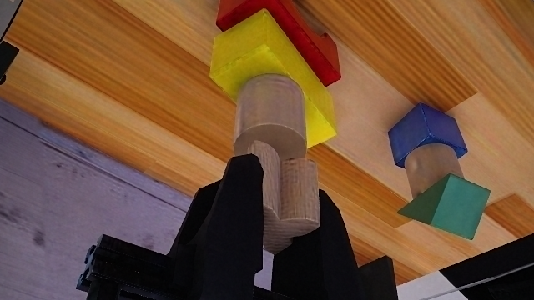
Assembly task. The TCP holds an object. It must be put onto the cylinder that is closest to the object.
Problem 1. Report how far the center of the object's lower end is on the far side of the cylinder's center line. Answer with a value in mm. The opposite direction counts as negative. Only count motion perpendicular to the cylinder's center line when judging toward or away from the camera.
-6
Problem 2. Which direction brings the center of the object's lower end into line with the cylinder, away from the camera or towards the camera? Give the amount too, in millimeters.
6 mm away
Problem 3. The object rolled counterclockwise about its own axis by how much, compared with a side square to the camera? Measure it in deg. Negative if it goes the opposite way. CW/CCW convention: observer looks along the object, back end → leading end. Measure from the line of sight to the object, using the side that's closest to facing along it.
-24
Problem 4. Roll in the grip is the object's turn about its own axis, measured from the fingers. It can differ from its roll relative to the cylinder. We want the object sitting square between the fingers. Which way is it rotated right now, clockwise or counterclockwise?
Right now it's rotated counterclockwise, by 11°.
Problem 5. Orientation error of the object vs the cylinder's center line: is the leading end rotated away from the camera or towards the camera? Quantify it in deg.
1 degree towards
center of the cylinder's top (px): [270, 150]
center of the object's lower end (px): [271, 171]
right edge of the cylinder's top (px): [307, 151]
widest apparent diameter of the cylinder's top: 74 px
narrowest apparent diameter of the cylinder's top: 50 px
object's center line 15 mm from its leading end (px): [270, 206]
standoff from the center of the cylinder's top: 15 mm
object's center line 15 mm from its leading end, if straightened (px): [270, 206]
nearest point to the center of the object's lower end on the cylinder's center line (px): [269, 181]
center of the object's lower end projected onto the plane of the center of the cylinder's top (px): [271, 140]
